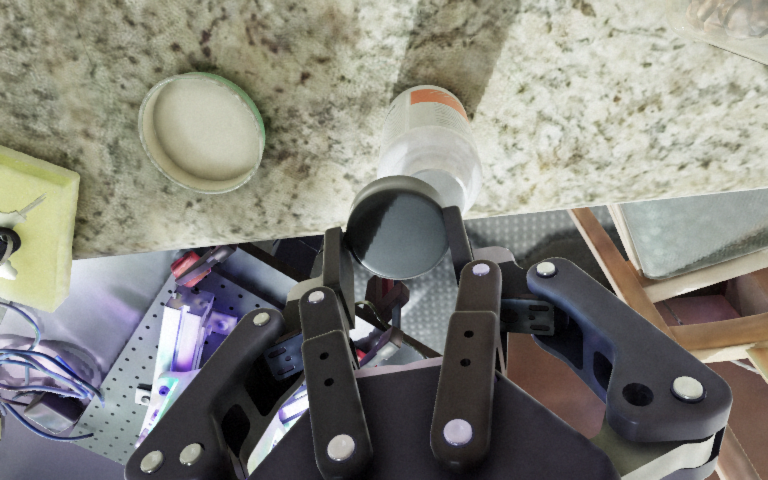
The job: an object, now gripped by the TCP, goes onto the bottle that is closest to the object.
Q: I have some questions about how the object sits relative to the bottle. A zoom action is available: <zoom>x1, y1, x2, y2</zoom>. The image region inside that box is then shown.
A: <zoom>330, 50, 550, 270</zoom>
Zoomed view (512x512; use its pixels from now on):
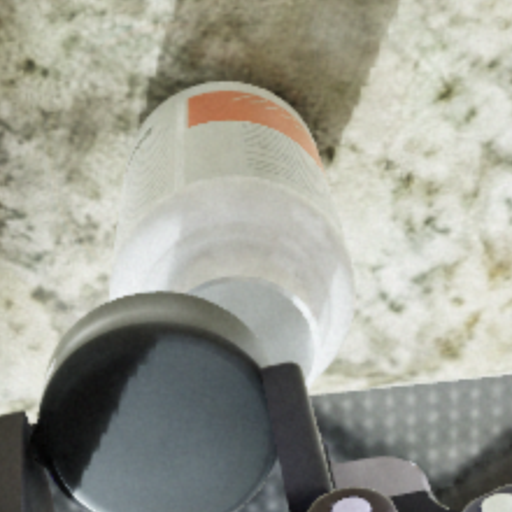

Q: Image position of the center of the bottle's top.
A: (236, 353)

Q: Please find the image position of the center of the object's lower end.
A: (159, 397)

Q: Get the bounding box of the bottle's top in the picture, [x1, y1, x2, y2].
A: [152, 276, 320, 426]

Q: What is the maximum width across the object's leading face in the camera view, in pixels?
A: 233

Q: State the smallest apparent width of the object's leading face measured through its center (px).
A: 203

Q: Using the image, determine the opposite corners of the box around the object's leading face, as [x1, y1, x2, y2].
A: [44, 289, 276, 494]

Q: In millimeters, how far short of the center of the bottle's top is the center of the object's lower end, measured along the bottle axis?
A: 20.2 mm

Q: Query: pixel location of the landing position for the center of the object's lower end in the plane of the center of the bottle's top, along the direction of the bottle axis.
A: (161, 345)

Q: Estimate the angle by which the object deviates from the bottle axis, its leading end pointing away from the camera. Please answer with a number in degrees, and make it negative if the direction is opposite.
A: 0

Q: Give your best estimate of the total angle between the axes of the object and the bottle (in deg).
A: 1

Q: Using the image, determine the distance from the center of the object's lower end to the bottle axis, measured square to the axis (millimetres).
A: 14.1
